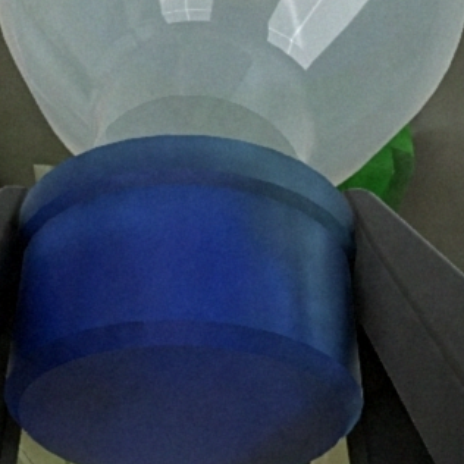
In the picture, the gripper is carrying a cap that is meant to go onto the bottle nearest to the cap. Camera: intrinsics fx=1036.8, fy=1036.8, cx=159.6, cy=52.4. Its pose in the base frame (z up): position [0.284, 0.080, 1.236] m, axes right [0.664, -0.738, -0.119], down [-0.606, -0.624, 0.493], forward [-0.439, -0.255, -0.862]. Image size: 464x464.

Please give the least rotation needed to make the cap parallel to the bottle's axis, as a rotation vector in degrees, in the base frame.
[-15, 10, 0]
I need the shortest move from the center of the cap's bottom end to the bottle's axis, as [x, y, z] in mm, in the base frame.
[-2.7, -2.3, 0.0]
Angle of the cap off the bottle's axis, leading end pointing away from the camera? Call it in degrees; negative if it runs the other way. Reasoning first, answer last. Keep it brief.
Leading end at (185, 238)
20 mm back along its center line: (182, 422)
If it were straight, that would be at (163, 383)
The difference has a component of 44.2 px away from the camera
At about 7.64 px/mm, that's 44.2 / 7.64 = 5.8 mm
Its back end leans asin(5.8 / 20) = 17° that way, so its leading end points towards the camera
=> -17
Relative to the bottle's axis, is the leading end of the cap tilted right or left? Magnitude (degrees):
Left, 6 degrees
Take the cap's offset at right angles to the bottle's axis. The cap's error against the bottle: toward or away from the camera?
Toward
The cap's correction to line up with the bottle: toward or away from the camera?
Away
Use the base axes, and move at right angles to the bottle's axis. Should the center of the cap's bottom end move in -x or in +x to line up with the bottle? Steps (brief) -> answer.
Move right ≈ 0.3 mm, along [0.59, -0.81, 0.00]
Move away from the camera ≈ 3.5 mm, along [-0.81, -0.59, 0.00]
x: 0.3 × 0.59 + 3.5 × -0.81 = -2.7 mm
=> -x
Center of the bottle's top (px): (195, 187)
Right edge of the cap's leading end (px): (352, 248)
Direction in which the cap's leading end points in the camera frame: [0.03, -0.73, 0.68]
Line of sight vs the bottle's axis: 37 degrees
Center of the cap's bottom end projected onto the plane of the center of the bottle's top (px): (197, 163)
